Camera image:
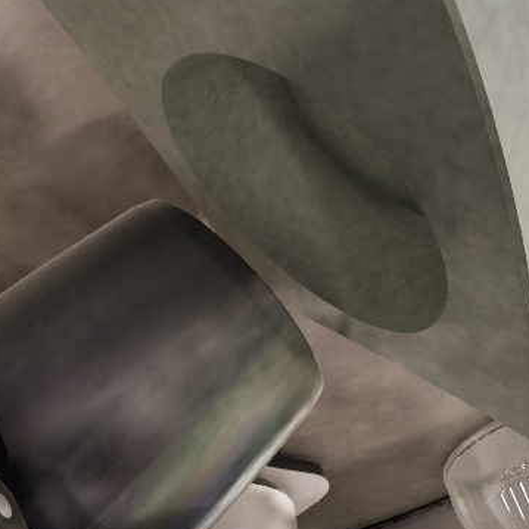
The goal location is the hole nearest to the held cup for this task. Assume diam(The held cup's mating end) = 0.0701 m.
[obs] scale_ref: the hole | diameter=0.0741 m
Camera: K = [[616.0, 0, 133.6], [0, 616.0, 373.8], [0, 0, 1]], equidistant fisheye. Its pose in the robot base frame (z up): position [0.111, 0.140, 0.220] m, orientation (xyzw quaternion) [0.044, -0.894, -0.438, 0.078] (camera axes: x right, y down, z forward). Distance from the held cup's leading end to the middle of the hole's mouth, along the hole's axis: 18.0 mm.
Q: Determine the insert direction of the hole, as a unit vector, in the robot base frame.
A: [-0.68, -0.51, -0.52]

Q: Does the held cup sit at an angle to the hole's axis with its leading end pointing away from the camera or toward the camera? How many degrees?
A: 1° toward

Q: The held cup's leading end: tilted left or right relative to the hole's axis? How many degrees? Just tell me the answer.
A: 4° right

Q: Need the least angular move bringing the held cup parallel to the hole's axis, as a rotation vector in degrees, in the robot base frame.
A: [1, -4, 2]

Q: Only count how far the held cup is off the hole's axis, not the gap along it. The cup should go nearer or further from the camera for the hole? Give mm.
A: Nearer, 22.4 mm.
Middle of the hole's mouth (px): (294, 203)
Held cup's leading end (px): (233, 298)
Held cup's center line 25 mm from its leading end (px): (152, 370)
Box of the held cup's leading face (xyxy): [147, 197, 325, 394]
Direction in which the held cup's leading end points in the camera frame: [0.74, -0.67, 0.02]
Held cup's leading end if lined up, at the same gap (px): (236, 264)
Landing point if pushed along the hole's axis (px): (283, 245)
